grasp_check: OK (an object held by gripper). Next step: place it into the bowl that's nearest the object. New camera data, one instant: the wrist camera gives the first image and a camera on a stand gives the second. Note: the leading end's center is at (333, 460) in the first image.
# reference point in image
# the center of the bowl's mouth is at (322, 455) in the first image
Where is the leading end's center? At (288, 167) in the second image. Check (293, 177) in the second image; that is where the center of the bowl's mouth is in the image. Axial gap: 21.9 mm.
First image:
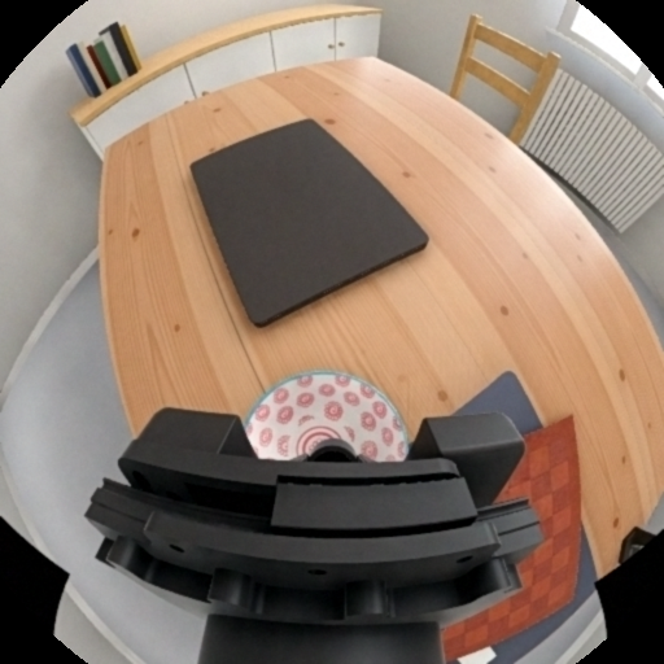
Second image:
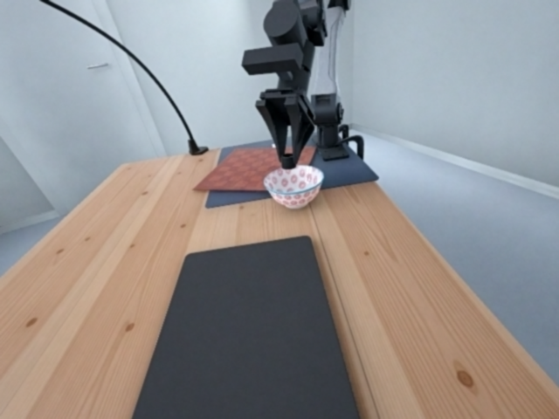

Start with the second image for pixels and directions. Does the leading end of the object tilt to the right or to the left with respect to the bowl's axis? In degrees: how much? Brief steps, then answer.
Leading end at (288, 167)
20 mm back along its center line: (288, 157)
If it were straight, that would be at (287, 158)
The difference has a component of 0.6 px to the right
At about 0.52 px/mm, that's 0.6 / 0.52 = 1.2 mm
Its tail end leans asin(1.2 / 20) = 3° that way, so its leading end points to the left
Final answer: 3° left
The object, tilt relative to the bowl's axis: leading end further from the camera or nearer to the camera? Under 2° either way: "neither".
nearer
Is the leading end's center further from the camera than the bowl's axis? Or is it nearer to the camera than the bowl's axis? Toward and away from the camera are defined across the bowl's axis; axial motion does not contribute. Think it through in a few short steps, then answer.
Leading end at (288, 167), bowl at (293, 177)
Gap along the axis ≈ 21.9 mm
Pushed straight in, it lands at (290, 177)
Its miss has a component of 0.8 px further from the camera
Scale that way ≈ 0.23 px/mm
Offset = 0.8 / 0.23 = 3.5 mm
Final answer: further
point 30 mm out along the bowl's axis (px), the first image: (320, 461)
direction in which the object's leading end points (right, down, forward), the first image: [0.02, 0.20, 0.98]
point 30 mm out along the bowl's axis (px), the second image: (291, 164)
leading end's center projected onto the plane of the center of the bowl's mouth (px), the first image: (333, 456)
